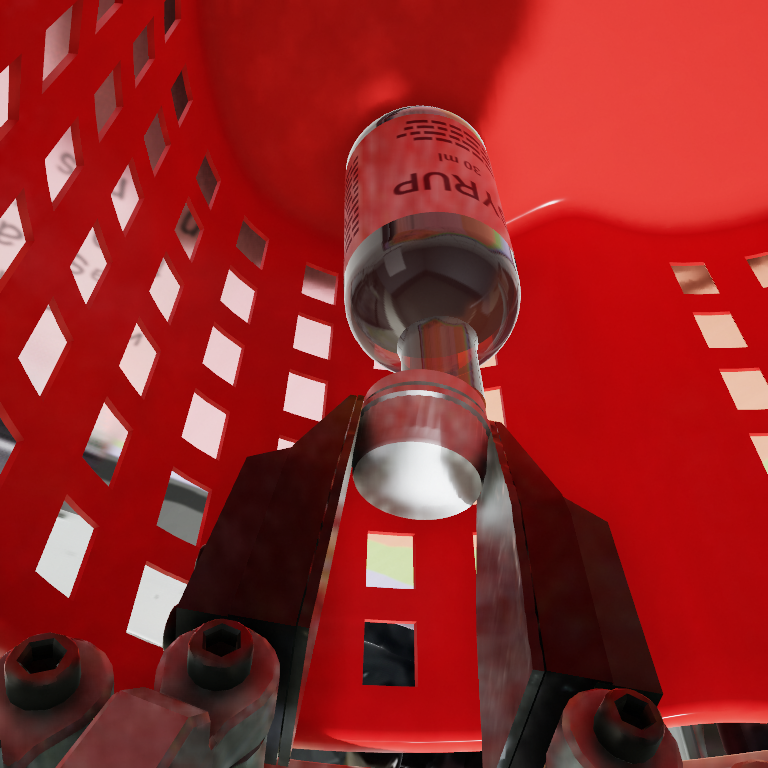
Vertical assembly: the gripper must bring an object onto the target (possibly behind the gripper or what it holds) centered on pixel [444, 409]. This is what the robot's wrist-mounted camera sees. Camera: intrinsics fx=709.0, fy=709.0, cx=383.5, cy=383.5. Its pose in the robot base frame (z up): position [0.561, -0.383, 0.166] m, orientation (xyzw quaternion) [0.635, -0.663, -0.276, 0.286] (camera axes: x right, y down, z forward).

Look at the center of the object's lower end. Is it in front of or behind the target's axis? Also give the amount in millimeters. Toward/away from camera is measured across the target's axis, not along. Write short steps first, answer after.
Leading end at (424, 412), target at (444, 409)
Gap along the axis ≈ 2.4 mm
Pushed straight on, it lands at (423, 401)
Its miss has a component of 9.9 px toward the viewer
Scale that way ≈ 3.77 px/mm
Offset = 9.9 / 3.77 = 2.6 mm
Answer: in front, 2.6 mm
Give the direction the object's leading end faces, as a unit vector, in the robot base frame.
[-0.03, -0.14, -0.99]
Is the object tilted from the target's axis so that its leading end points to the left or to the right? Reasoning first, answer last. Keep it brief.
Leading end at (424, 412)
10 mm back along its center line: (419, 457)
If it were straight, that would be at (428, 458)
The difference has a component of 8.6 px to the left
At about 6.2 px/mm, that's 8.6 / 6.2 = 1.4 mm
Its back end leans asin(1.4 / 10) = 8° that way, so its leading end points to the right
Answer: right
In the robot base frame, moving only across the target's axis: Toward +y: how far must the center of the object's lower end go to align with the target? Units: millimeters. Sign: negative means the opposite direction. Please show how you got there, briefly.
Move to the right ≈ 3.6 mm, along [0.09, -1.00, 0.00]
Move away from the viewer ≈ 2.6 mm, along [-1.00, -0.09, 0.00]
y: 3.6 × -1.0 + 2.6 × -0.09 = -3.8 mm
Answer: -3.8
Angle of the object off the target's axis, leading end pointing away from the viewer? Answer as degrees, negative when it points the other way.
+2
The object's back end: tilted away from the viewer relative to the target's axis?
no
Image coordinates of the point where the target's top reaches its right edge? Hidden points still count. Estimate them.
(486, 405)
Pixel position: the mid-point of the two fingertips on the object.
(422, 421)
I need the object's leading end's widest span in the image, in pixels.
125 px
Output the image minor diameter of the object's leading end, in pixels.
84 px
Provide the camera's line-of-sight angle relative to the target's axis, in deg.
49 degrees
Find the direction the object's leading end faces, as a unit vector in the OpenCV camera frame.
[0.11, -0.71, 0.70]
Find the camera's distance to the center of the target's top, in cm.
12.5 cm
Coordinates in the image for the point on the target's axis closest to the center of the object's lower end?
(446, 419)
